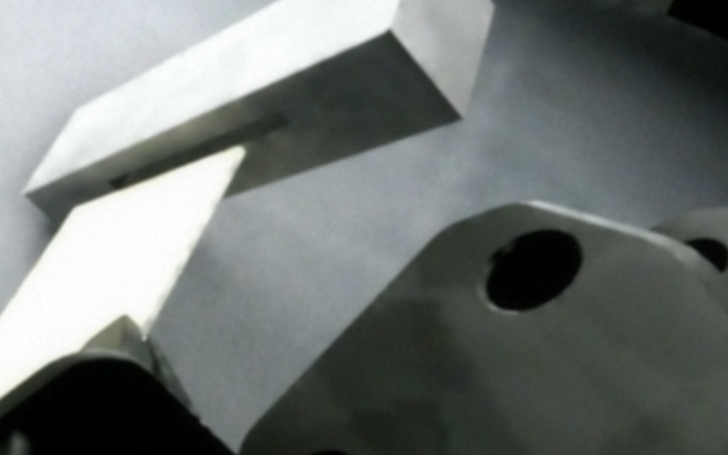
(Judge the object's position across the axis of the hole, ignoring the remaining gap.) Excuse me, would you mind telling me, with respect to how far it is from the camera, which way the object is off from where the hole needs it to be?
Too far from the camera
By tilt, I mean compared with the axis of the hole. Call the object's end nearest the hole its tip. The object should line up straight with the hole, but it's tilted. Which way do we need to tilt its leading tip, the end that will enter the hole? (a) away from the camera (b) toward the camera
b
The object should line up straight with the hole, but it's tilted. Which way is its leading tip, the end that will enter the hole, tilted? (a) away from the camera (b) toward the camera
a
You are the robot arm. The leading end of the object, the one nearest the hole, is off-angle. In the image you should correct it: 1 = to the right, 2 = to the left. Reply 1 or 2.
2
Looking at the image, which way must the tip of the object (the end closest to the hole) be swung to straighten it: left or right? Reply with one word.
left
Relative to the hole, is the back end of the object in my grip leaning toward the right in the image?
No
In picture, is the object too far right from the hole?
No
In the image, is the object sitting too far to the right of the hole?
No
